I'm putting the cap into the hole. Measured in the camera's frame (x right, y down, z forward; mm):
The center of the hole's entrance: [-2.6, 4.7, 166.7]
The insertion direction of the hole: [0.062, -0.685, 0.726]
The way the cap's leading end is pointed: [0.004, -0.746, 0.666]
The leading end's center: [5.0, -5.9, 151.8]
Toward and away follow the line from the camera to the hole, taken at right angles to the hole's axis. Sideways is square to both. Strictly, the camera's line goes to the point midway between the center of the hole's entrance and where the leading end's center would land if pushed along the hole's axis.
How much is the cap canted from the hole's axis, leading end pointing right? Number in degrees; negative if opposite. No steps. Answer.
-4

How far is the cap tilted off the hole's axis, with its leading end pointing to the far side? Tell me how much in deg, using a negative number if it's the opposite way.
-5

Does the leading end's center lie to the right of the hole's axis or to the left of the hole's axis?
Right

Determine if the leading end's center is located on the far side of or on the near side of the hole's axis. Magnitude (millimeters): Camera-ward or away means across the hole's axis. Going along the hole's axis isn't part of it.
Near side, 18.3 mm
